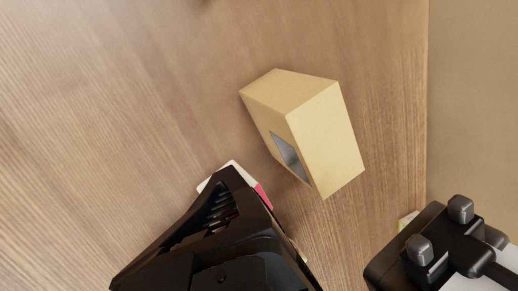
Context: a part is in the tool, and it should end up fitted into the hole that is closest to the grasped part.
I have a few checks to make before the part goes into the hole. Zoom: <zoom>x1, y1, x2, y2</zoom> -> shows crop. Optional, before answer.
<zoom>210, 130, 360, 280</zoom>
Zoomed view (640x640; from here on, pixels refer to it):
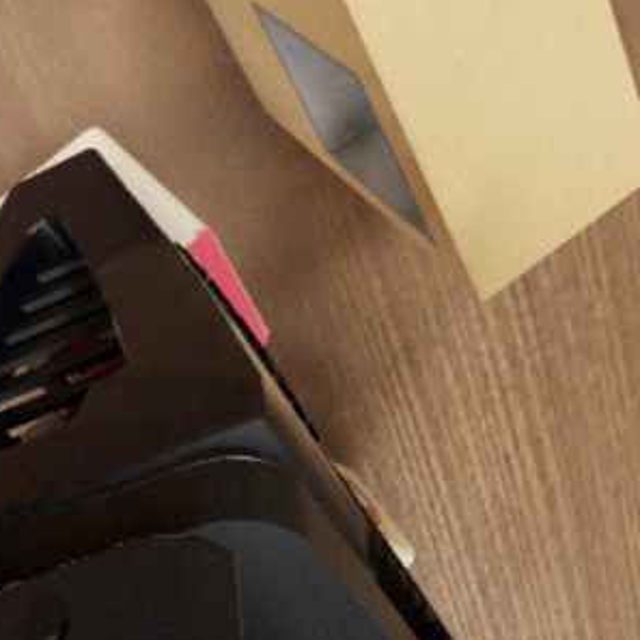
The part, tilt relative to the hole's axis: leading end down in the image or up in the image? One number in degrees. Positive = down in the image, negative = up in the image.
-5
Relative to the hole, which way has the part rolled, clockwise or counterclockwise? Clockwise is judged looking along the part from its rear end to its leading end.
Clockwise
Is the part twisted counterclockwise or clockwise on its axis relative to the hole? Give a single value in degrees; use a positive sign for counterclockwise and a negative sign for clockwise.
-12
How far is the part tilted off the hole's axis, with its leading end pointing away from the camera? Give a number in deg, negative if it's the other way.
5
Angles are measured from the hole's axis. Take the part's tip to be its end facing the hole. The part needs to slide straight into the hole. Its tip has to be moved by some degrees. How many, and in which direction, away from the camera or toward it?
5 degrees, toward the camera.
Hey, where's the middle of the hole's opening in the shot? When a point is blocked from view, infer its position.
[340, 119]
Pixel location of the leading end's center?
[184, 229]
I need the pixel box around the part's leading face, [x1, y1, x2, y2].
[96, 120, 273, 339]
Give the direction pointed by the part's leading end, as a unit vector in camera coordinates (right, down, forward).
[0.76, -0.61, 0.24]
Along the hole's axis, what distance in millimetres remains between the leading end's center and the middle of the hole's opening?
29.5 mm
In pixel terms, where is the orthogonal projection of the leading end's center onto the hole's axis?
[183, 228]
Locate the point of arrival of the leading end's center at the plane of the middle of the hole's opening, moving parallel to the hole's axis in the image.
[341, 120]
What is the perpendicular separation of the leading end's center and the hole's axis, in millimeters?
0.2
